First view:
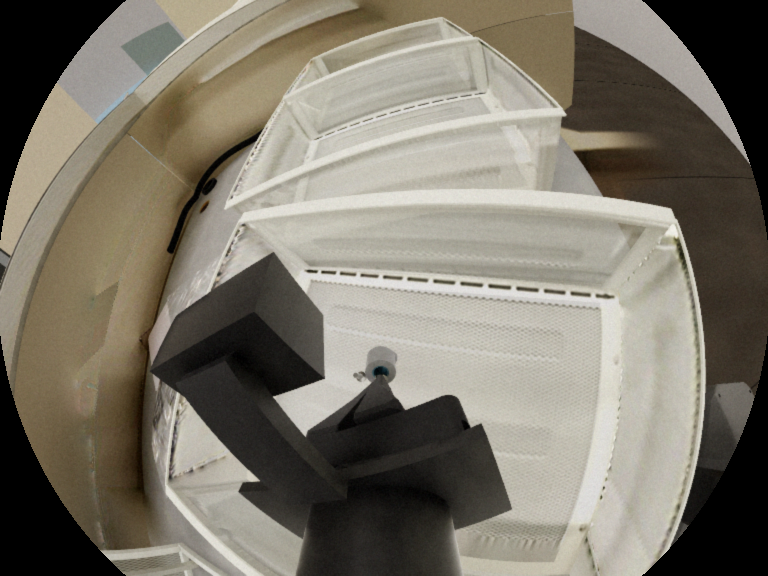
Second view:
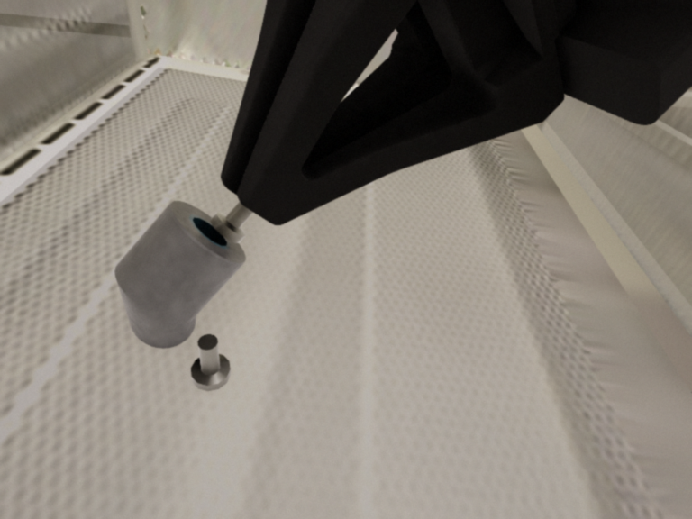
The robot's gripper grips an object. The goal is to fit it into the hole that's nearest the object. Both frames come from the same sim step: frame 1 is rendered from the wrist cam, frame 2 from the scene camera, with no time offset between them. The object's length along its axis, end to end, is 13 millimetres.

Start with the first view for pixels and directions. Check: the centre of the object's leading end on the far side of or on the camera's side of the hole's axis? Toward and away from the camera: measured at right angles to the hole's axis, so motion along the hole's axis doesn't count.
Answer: far side
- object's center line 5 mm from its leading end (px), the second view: [237, 216]
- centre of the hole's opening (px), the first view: [380, 372]
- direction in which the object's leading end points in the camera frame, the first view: [0.00, -0.25, 0.97]
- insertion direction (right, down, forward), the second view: [-0.69, 0.71, 0.13]
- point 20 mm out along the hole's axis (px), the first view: [380, 389]
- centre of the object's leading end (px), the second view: [224, 231]
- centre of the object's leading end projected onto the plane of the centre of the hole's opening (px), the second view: [219, 237]
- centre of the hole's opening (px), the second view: [210, 231]
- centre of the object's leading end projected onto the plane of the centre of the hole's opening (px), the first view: [381, 375]
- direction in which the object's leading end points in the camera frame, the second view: [-0.68, 0.72, 0.14]
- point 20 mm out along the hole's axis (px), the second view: [263, 172]
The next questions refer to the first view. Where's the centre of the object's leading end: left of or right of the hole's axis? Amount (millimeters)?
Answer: right, 0.7 mm
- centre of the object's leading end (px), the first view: [381, 377]
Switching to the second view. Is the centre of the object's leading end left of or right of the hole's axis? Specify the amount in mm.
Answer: right, 2.5 mm
